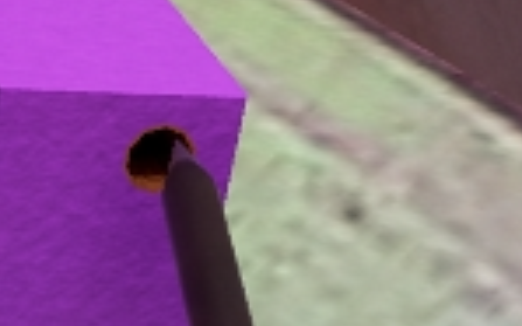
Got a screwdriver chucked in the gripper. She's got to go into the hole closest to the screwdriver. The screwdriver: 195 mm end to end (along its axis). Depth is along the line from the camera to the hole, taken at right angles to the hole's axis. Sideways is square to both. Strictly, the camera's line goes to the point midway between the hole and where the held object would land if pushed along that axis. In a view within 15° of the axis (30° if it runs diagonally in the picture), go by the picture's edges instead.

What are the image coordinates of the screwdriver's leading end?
(175, 137)
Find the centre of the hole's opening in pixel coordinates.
(159, 159)
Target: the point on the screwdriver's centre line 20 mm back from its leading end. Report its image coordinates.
(203, 254)
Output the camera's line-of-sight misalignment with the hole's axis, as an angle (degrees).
33°
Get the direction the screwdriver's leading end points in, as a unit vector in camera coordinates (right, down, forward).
[-0.15, -0.69, 0.71]
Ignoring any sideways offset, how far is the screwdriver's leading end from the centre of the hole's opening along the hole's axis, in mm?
3.7 mm
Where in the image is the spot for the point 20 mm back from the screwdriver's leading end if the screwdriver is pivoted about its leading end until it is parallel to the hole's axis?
(241, 227)
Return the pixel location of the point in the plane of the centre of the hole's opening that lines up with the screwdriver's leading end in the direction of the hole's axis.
(164, 122)
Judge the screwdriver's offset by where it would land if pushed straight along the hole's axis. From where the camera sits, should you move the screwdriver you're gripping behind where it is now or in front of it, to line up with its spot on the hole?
Behind
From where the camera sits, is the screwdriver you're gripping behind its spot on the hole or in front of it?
In front
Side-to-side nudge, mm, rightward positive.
-2.7 mm
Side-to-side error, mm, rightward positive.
2.7 mm
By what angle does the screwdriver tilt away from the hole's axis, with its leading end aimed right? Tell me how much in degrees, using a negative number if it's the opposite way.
13
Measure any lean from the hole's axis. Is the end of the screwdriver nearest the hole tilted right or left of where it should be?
right
